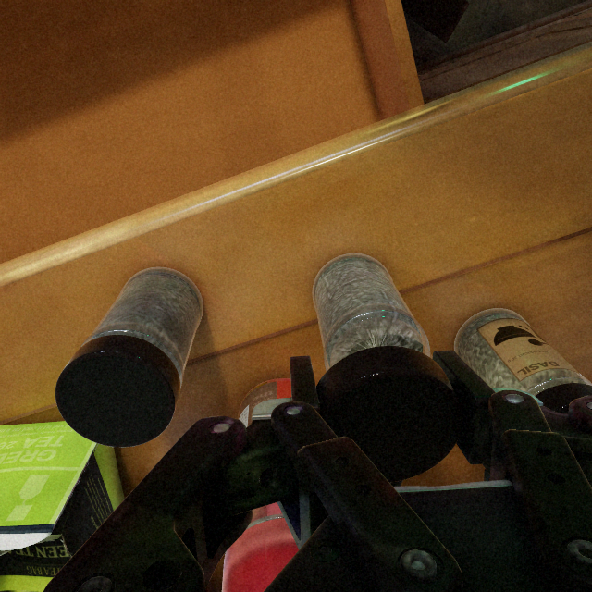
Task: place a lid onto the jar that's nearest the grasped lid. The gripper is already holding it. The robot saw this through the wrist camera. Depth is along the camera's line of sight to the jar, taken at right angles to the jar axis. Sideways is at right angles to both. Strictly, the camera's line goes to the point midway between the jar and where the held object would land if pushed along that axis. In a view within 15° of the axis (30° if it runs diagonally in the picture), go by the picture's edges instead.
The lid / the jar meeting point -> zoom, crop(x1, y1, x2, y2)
crop(240, 210, 560, 530)
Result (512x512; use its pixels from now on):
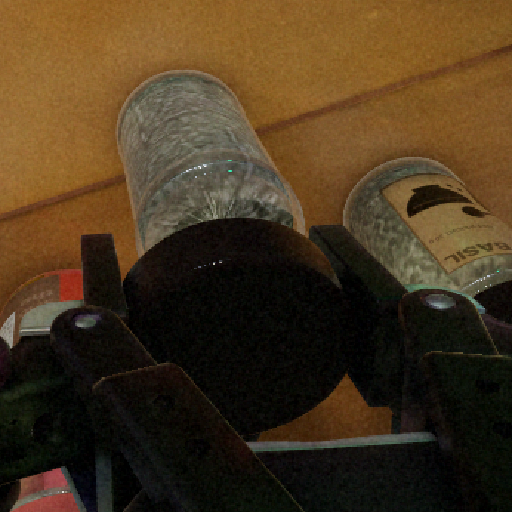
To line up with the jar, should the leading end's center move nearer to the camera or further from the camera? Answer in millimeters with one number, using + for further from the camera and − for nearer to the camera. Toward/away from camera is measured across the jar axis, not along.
+13
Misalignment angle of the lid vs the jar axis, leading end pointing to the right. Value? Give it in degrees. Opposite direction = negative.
+1.4
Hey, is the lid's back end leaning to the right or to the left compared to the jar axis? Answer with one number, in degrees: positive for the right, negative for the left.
-1.4
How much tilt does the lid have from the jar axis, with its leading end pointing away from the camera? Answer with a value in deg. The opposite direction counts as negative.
-3.8
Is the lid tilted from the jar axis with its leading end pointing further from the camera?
no
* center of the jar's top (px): [221, 239]
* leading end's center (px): [225, 309]
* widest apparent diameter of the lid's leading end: 224 px
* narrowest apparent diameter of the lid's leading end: 170 px
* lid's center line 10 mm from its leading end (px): [236, 344]
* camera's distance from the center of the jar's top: 20.5 cm
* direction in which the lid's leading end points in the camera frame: [-0.05, -0.47, 0.88]
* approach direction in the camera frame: [-0.05, -0.41, 0.91]
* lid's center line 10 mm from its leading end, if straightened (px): [236, 341]
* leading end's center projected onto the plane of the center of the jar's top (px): [189, 203]
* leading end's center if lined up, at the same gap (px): [264, 351]
